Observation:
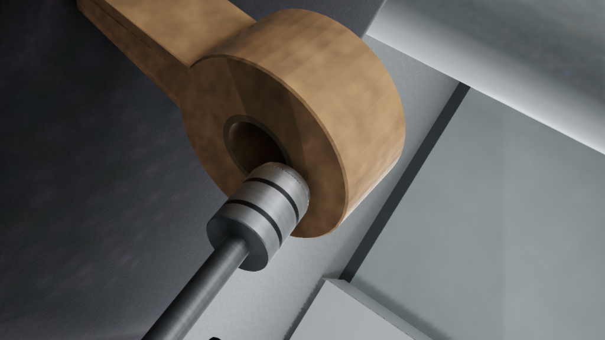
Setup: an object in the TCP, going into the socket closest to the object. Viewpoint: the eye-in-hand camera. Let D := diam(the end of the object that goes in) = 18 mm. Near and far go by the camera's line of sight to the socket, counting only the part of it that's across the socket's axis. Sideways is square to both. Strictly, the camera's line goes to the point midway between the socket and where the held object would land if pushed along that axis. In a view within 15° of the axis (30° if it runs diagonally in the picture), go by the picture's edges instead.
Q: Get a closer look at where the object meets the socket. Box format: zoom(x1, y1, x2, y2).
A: zoom(60, 20, 380, 340)
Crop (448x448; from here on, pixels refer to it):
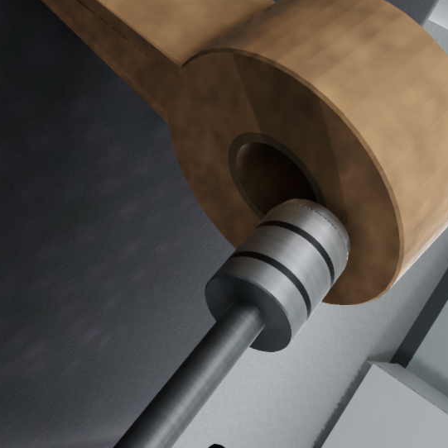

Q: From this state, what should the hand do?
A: Swing the object's tail end 7° toward the top of the picture and 8° away from the viewer, pivoting on its leading end. Shift the object 11 mm toward the top of the picture and 3 mm away from the viewer. Then guide it straight in.

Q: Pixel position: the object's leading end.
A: (313, 232)

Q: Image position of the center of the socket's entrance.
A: (276, 187)

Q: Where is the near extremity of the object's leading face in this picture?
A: (335, 212)

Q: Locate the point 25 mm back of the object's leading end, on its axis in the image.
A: (244, 318)

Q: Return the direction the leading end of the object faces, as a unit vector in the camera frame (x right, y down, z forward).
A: [0.45, -0.58, 0.68]

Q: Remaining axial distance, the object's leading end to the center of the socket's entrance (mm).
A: 3 mm

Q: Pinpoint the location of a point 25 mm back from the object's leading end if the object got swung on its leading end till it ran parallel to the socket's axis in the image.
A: (225, 313)

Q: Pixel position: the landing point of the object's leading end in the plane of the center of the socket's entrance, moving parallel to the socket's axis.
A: (321, 224)
